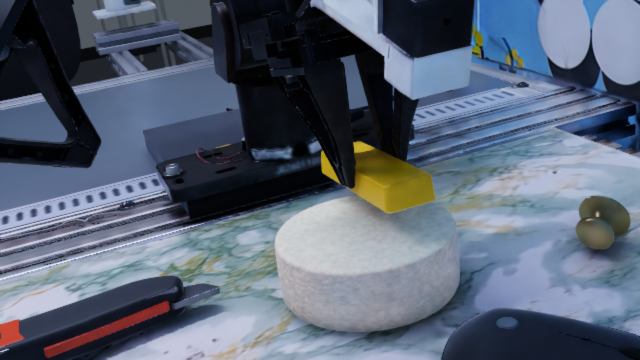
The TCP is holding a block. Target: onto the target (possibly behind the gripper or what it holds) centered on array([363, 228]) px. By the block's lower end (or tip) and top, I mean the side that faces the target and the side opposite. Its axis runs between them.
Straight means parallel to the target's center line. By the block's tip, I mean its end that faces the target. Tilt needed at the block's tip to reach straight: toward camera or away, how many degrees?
Away, 3°
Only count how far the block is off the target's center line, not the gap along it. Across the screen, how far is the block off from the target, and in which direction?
9 mm to the right
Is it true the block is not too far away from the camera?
No
